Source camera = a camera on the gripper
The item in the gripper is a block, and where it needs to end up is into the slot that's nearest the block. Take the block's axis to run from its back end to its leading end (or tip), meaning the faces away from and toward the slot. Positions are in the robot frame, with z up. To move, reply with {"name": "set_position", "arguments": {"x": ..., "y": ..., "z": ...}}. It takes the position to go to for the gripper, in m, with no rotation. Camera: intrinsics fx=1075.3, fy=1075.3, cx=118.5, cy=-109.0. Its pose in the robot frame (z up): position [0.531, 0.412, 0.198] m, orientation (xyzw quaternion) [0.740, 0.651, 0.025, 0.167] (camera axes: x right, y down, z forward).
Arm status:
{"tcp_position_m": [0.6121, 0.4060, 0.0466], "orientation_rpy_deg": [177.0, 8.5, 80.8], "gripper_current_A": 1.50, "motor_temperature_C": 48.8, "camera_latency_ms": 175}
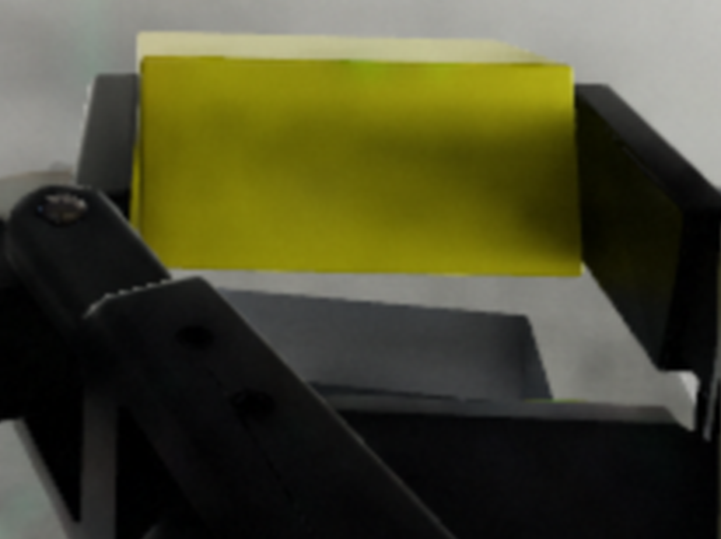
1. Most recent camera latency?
175 ms
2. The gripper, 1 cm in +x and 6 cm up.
{"name": "set_position", "arguments": {"x": 0.6221, "y": 0.4060, "z": 0.1066}}
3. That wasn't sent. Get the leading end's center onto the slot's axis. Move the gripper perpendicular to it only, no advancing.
{"name": "set_position", "arguments": {"x": 0.6122, "y": 0.4066, "z": 0.0445}}
